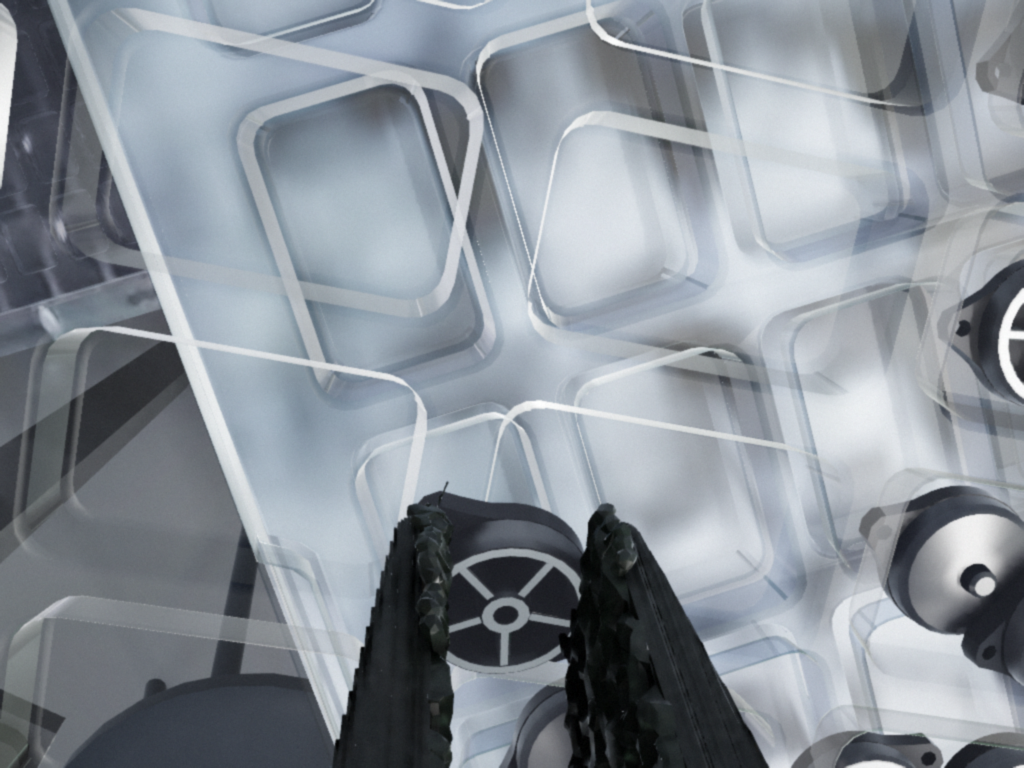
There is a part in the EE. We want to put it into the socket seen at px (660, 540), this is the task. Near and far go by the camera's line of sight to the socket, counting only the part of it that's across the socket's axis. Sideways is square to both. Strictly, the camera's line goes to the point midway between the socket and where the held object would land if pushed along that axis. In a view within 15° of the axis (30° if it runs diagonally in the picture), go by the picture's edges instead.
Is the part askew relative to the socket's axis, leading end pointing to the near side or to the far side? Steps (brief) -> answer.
Leading end at (499, 572)
10 mm back along its center line: (509, 638)
If it were straight, that would be at (508, 609)
The difference has a component of 29.3 px to the far side
At about 9.27 px/mm, that's 29.3 / 9.27 = 3.2 mm
Its back end leans asin(3.2 / 10) = 19° that way, so its leading end points to the near side
Answer: near side

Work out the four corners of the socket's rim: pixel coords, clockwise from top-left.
(506, 399), (857, 460), (801, 669), (461, 620)

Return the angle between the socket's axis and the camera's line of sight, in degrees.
24°

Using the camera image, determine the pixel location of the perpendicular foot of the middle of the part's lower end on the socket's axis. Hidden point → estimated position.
(673, 558)

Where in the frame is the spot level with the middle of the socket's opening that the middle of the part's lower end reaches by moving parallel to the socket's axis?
(494, 553)

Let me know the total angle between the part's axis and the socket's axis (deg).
20°
